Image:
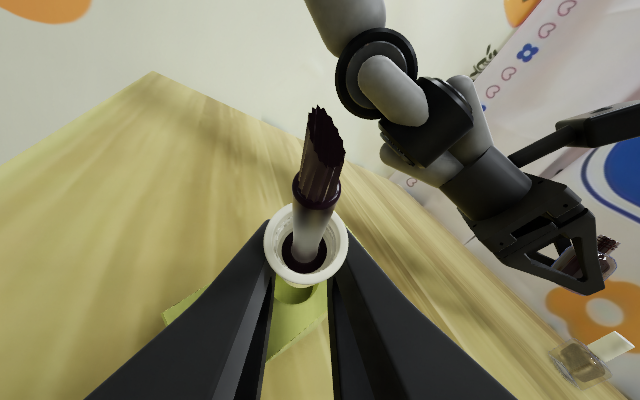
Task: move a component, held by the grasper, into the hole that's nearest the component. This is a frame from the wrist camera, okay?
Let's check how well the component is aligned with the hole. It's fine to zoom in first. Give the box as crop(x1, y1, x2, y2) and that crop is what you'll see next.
crop(200, 120, 400, 320)
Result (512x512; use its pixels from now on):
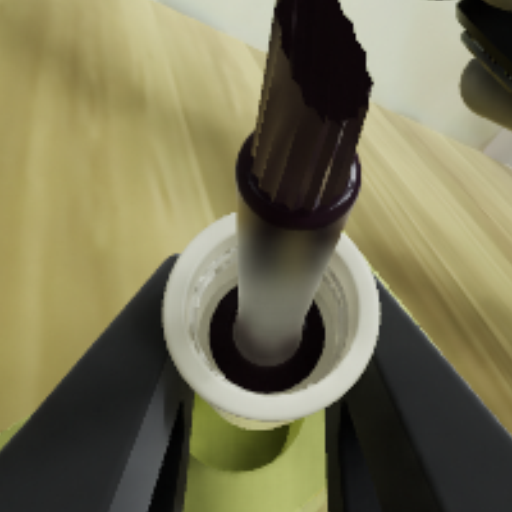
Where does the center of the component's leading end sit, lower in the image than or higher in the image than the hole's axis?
higher
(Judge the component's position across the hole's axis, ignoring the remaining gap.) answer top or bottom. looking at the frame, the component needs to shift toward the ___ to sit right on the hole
bottom
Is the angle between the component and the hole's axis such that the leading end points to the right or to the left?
right
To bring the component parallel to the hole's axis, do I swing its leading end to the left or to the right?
left
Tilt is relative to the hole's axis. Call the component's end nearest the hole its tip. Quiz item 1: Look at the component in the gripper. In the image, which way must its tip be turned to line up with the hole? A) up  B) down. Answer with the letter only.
B
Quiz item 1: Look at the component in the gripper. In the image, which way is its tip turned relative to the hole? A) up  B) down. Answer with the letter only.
A
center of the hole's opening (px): [239, 398]
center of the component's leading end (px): [259, 370]
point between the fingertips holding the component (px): [264, 293]
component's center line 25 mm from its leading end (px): [265, 340]
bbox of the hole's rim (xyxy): [170, 331, 306, 472]
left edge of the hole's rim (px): [170, 396]
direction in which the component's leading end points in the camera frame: [-0.10, 0.38, 0.92]
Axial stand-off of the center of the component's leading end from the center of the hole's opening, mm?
Unclear when looking along the axis: roughly 0 to 10 mm. A side view would settle it.
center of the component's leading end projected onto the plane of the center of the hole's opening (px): [255, 382]
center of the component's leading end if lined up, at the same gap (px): [242, 387]
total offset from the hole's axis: 3.3 mm
